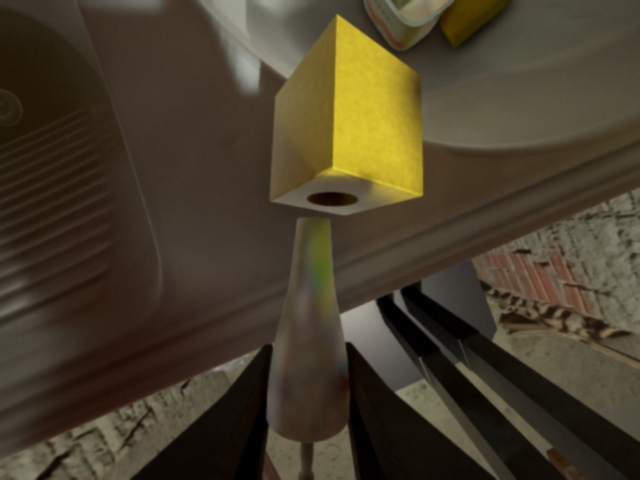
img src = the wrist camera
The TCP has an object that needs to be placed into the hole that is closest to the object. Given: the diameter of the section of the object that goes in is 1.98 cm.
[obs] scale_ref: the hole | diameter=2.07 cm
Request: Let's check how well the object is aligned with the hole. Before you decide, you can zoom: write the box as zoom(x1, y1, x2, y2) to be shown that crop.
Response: zoom(160, 140, 460, 440)
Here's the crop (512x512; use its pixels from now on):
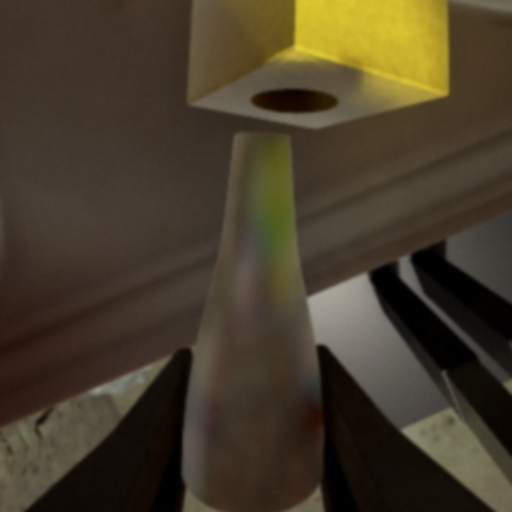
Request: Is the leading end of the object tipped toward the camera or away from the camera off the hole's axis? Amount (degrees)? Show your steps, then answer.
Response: If it were straight, the object would be seen about 78° from end-on
It's seen about 84° from end-on
Its back end leans 84 - 78 = 6° away from the camera, so its leading end points toward the camera
=> 6 degrees toward
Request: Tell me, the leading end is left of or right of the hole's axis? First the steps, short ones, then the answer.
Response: Leading end at (262, 135), hole at (294, 102)
Gap along the axis ≈ 9.6 mm
Pushed straight in, it lands at (264, 91)
Its miss has a component of 30.7 px left
Scale that way ≈ 4.42 px/mm
Offset = 30.7 / 4.42 = 6.9 mm
=> Left
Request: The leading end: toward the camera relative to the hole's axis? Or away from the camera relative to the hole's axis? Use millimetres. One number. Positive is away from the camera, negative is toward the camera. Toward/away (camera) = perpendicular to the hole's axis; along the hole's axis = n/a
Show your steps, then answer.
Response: Leading end at (262, 135), hole at (294, 102)
Gap along the axis ≈ 9.6 mm
Pushed straight in, it lands at (264, 91)
Its miss has a component of 9.9 px toward the camera
Scale that way ≈ 1.28 px/mm
Offset = 9.9 / 1.28 = 7.7 mm
=> -7.7
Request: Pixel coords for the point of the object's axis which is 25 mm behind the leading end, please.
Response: (259, 251)
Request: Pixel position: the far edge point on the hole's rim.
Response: (292, 113)
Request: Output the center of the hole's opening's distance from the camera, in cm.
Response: 10.3 cm
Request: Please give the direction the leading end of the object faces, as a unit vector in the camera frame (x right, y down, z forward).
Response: [0.03, -1.00, 0.03]
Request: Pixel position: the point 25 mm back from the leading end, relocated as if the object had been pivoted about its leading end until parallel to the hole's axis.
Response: (258, 253)
